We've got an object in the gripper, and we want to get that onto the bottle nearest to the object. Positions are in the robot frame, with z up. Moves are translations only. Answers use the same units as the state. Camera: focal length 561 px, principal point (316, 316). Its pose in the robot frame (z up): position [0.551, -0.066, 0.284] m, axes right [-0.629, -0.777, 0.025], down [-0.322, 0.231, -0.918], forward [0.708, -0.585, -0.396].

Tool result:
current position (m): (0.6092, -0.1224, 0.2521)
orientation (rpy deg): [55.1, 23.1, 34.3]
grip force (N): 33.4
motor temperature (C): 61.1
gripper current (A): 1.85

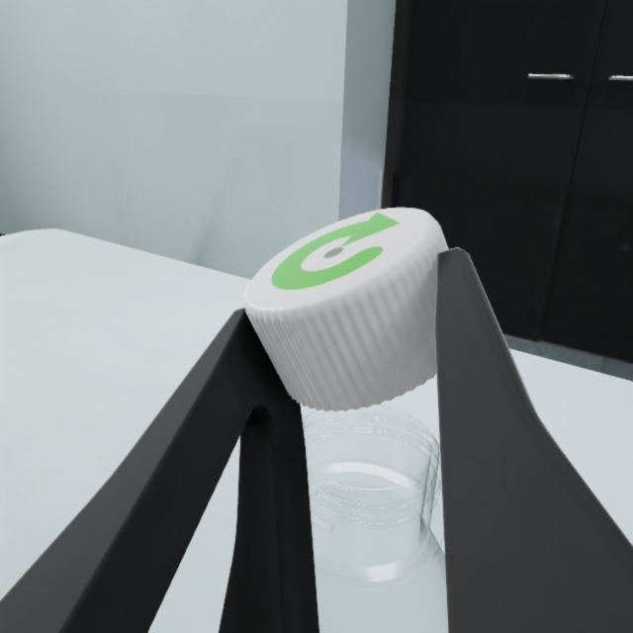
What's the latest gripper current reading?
1.85 A

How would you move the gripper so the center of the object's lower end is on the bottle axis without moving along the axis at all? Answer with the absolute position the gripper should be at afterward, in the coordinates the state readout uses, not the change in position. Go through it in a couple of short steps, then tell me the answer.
Now at (0.6092, -0.1224, 0.2521)
Move by (0.0027, -0.0015, 0.0000)
x: 0.6092 + 0.0027 = 0.6119
y: -0.1224 - 0.0015 = -0.1239
z: 0.2521 + 0.0000 = 0.2521
Final answer: (0.6119, -0.1239, 0.2521)

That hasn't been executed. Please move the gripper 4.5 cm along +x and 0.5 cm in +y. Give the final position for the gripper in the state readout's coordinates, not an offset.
(0.6542, -0.1174, 0.2521)
